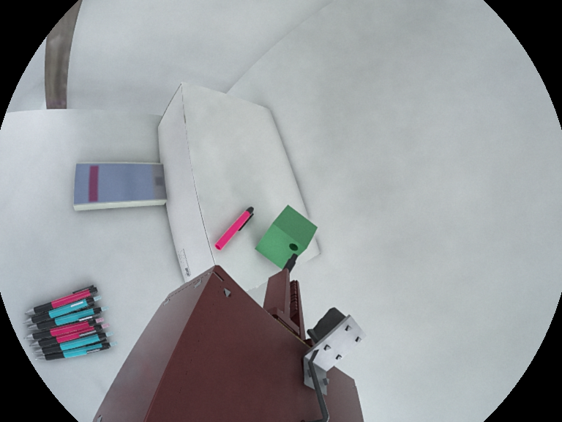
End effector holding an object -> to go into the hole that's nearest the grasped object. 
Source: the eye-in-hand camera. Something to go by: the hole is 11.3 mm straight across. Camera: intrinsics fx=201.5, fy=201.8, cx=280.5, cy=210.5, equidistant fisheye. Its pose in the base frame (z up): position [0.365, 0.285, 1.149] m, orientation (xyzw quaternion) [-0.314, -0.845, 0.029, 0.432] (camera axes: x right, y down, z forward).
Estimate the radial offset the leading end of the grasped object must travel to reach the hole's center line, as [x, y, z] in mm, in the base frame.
[0.0, -5.5, -3.4]

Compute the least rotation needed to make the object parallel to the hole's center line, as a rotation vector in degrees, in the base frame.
[0, -6, -4]

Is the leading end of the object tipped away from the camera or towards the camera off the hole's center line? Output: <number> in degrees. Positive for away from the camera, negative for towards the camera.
-8

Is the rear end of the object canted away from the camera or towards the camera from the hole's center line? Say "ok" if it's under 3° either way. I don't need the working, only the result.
away

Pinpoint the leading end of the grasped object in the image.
[295, 255]

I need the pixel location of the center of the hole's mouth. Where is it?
[293, 247]

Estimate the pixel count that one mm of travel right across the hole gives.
0.9

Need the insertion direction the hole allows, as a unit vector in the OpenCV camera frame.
[0.43, -0.51, 0.75]

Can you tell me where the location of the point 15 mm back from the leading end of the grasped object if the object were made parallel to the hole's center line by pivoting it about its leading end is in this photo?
[289, 264]

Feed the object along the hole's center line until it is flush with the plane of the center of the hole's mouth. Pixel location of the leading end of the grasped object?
[298, 250]
